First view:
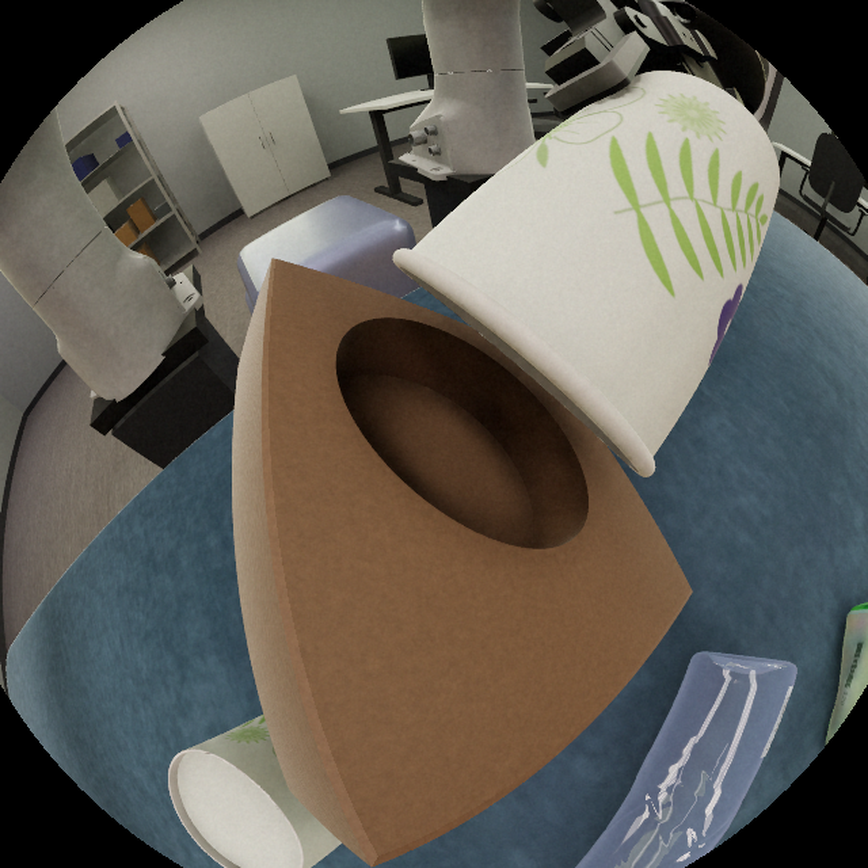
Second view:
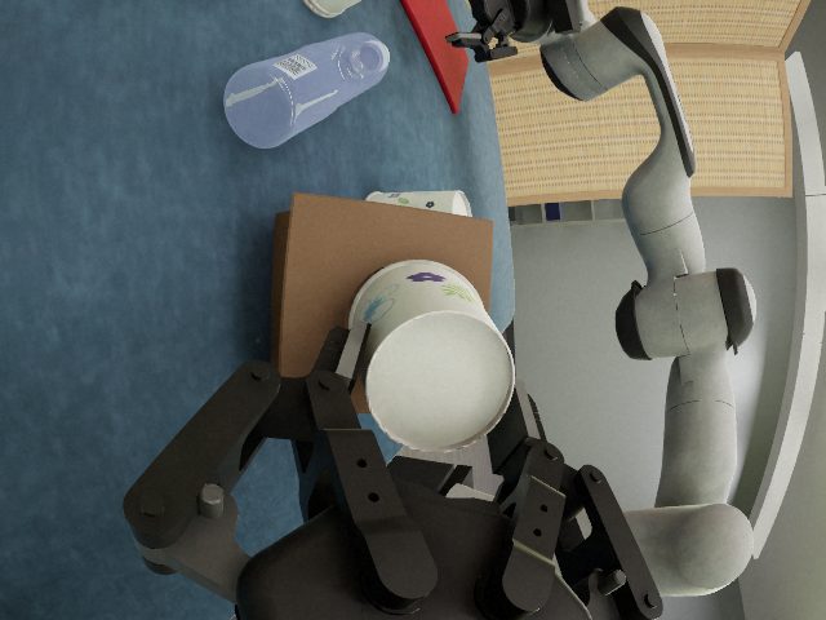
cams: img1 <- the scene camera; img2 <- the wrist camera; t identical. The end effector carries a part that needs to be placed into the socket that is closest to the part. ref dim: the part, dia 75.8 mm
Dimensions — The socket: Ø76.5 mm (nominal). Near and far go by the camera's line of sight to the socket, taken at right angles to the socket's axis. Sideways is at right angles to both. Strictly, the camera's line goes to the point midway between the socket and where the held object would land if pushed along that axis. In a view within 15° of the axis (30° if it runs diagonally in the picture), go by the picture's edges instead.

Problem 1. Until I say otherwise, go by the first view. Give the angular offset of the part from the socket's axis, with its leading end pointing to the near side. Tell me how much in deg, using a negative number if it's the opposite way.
+17
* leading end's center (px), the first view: [522, 368]
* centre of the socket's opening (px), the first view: [482, 411]
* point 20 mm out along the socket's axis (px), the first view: [534, 352]
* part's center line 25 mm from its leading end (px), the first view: [587, 288]
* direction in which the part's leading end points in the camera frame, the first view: [-0.60, 0.74, 0.29]
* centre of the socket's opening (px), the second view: [409, 326]
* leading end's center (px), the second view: [417, 327]
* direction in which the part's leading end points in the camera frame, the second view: [-0.09, -0.19, 0.98]
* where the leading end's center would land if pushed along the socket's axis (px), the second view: [409, 326]
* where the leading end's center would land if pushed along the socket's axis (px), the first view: [483, 412]
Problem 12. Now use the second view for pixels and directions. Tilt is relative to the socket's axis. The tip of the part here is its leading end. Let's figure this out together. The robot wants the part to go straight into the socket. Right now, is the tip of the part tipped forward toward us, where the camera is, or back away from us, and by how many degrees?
Back away from us, 12 degrees.
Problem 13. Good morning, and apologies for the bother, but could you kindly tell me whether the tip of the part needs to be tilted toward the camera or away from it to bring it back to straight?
Toward
